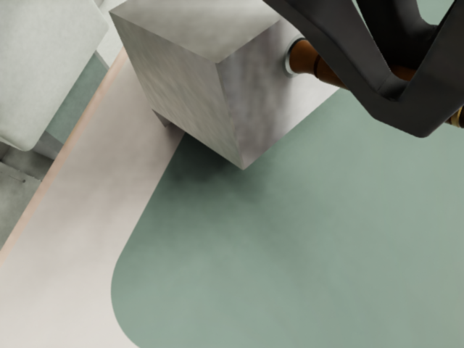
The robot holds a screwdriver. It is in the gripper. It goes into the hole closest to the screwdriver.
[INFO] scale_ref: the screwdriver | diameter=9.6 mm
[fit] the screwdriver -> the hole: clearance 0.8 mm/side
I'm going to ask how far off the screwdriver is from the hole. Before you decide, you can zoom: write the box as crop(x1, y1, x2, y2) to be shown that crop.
crop(240, 0, 340, 100)
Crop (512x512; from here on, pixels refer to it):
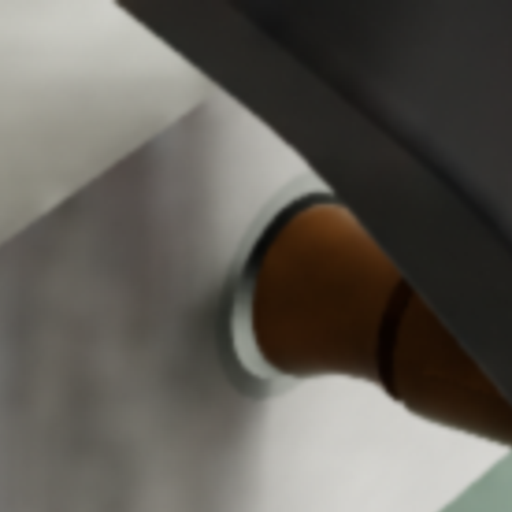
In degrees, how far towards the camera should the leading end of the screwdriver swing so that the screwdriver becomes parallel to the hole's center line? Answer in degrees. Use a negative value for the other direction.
3
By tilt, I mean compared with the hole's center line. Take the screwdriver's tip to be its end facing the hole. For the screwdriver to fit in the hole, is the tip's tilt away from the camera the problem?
Yes
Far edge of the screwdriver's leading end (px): (350, 306)
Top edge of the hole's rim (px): (333, 193)
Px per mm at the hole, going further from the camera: 9.5
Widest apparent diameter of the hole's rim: 197 px
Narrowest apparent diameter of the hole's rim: 107 px
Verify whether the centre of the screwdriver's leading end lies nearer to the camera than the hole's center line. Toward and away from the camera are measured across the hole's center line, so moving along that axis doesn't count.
Yes
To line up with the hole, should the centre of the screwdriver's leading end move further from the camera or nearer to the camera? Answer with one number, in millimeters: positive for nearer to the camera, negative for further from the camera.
-5.2
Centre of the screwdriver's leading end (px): (302, 288)
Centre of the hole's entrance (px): (295, 286)
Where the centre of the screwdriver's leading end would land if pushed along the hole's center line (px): (248, 266)
